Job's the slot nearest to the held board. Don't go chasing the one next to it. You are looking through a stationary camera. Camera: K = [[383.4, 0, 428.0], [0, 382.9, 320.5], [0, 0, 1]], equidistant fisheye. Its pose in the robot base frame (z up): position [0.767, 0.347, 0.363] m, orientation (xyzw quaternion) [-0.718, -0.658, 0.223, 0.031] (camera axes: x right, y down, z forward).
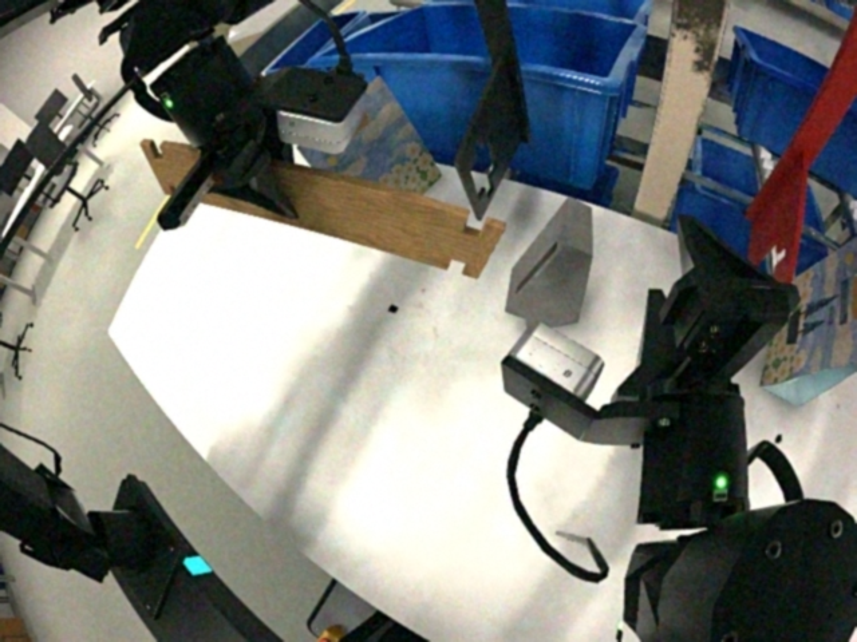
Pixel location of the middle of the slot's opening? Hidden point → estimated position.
(534, 269)
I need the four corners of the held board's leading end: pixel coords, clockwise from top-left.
(506, 221), (505, 229), (477, 280), (479, 272)
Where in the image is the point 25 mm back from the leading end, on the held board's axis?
(459, 243)
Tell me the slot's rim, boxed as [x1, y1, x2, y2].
[515, 241, 557, 293]
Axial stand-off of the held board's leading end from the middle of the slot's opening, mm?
37 mm
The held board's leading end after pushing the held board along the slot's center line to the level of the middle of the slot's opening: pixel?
(535, 270)
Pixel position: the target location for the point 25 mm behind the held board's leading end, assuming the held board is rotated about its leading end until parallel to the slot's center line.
(459, 242)
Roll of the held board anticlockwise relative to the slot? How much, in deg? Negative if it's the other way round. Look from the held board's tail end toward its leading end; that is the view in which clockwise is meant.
-1
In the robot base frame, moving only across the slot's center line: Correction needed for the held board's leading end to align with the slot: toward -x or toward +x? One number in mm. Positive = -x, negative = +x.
1
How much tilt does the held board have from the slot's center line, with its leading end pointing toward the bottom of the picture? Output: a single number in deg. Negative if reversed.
-2
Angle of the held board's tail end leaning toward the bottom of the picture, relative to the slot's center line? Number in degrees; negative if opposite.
2
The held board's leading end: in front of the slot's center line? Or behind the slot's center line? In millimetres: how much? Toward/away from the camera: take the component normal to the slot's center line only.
Unclear from this view: probably between 10 mm in front and 5 mm behind. I'd look again from closer, or from another side.
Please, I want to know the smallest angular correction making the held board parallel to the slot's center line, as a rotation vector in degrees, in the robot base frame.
[-3, 1, -1]
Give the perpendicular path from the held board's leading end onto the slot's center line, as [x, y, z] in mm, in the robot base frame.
[-1.4, -0.2, -1.2]
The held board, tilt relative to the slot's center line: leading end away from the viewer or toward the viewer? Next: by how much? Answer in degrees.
3° toward
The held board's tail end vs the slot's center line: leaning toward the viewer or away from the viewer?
away
